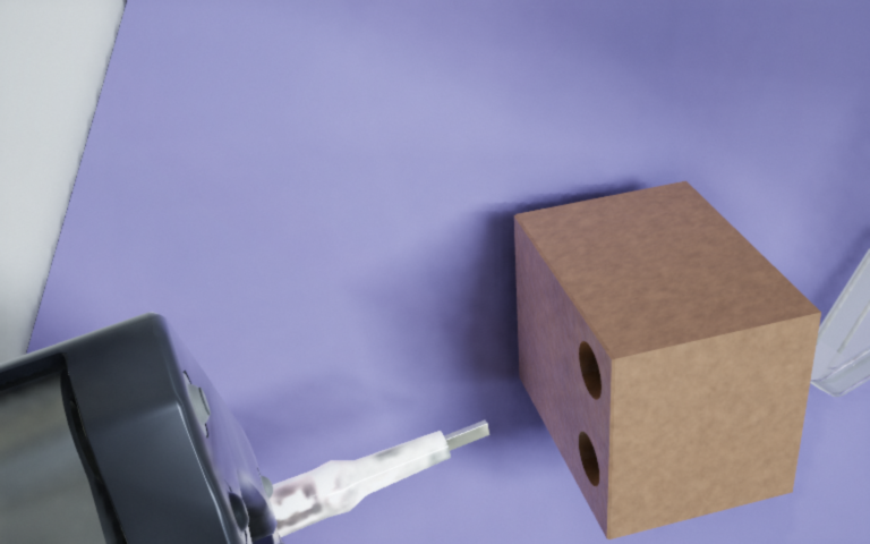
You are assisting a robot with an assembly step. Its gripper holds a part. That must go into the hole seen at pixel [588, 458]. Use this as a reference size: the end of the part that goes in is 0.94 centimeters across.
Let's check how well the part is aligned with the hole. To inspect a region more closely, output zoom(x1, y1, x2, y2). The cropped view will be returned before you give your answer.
zoom(200, 84, 660, 544)
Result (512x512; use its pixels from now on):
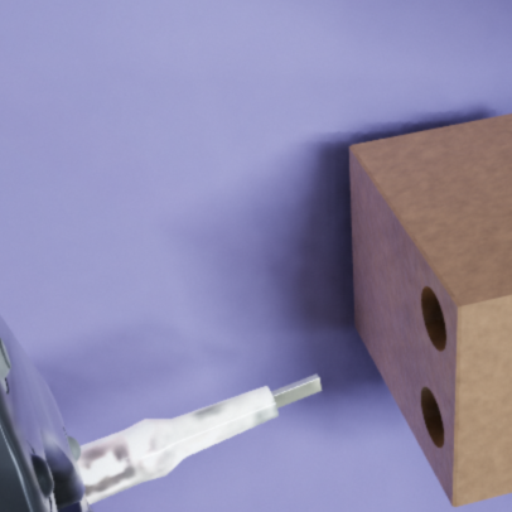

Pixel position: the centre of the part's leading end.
(319, 382)

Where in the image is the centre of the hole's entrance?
(432, 417)

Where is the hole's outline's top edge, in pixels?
(424, 386)

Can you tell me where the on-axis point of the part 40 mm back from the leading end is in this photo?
(86, 474)

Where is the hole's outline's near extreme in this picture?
(441, 415)

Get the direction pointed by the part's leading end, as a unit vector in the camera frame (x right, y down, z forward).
[0.92, -0.33, 0.19]

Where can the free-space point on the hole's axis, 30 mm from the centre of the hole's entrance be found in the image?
(256, 460)

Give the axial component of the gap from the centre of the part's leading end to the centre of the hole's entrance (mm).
17 mm

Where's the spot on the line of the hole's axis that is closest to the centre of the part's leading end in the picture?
(333, 441)

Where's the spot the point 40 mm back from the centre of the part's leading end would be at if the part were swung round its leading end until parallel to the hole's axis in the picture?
(76, 438)

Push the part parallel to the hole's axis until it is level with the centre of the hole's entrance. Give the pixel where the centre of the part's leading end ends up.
(417, 359)

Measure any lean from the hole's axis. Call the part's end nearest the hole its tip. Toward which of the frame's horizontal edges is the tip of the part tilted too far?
Toward the top edge

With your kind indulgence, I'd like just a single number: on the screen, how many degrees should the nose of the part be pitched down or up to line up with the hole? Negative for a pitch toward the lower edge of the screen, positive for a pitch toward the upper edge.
-8°
